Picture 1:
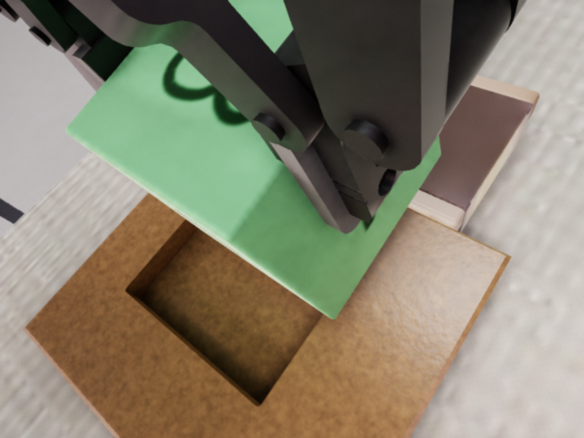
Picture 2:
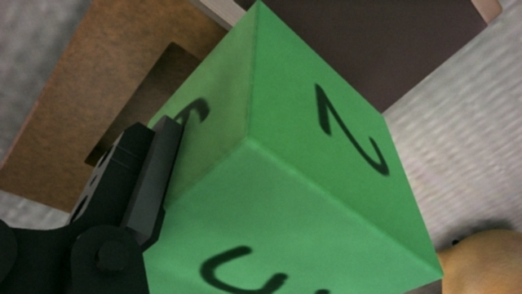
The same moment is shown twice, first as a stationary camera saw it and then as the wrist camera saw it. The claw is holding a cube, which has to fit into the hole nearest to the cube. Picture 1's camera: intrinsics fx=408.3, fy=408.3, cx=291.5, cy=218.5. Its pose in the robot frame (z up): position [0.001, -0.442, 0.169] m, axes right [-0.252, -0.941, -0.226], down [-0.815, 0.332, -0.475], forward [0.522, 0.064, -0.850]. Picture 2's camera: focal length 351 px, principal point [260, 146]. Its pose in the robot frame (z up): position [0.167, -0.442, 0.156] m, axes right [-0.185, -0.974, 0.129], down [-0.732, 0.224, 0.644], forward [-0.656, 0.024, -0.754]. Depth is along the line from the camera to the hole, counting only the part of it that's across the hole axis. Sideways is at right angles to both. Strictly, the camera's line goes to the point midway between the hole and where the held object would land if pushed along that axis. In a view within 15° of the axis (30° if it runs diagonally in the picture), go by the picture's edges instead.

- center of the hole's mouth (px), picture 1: [245, 263]
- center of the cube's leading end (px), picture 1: [312, 195]
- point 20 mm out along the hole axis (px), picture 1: [226, 239]
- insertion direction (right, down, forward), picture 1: [0.23, 0.48, 0.85]
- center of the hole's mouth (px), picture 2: [197, 147]
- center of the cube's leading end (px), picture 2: [264, 118]
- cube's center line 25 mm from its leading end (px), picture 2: [263, 163]
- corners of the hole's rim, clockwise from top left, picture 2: [171, 40], [308, 133], [214, 217], [83, 162]
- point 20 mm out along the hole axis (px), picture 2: [197, 180]
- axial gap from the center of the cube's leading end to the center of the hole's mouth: 8.0 mm
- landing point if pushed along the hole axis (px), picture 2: [262, 107]
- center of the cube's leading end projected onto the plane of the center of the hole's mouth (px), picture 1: [316, 206]
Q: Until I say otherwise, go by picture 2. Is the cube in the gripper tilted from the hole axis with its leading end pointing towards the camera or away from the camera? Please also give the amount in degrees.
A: 1.2 deg towards
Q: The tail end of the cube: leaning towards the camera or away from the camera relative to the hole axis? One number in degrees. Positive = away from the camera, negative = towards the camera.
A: 1.2
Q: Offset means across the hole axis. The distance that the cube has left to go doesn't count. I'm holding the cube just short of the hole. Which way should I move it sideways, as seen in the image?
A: Left.
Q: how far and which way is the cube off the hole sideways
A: 28.7 mm right
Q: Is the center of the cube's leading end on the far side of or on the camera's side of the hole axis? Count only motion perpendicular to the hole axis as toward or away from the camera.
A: camera's side
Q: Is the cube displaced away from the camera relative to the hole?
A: No
